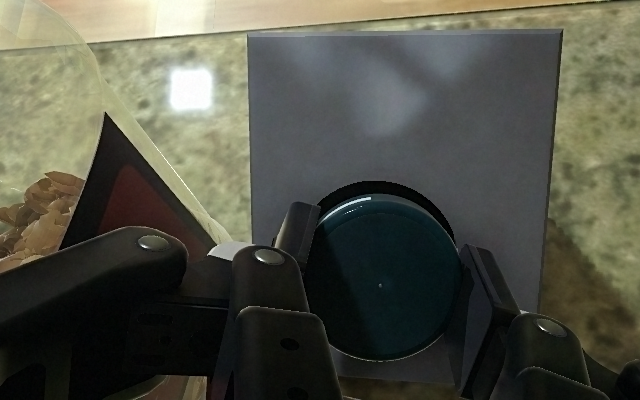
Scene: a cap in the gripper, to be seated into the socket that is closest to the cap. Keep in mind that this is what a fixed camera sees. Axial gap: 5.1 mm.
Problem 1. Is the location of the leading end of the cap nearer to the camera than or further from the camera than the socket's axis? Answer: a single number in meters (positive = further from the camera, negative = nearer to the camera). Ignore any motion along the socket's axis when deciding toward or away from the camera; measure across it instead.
0.0005
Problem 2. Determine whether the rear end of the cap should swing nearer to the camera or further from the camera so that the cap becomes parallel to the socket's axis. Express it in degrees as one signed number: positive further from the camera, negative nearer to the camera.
3
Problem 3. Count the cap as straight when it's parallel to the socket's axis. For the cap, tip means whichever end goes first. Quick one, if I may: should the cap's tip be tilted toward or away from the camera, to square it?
Toward
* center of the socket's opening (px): [375, 260]
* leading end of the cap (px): [376, 268]
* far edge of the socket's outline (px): [363, 334]
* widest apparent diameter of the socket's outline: 163 px
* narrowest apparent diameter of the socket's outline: 154 px
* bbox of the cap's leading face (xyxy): [300, 193, 453, 340]
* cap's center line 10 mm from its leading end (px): [379, 279]
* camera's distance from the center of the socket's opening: 15.5 cm
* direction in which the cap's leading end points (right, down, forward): [0.04, -0.16, 0.99]
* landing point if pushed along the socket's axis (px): [377, 262]
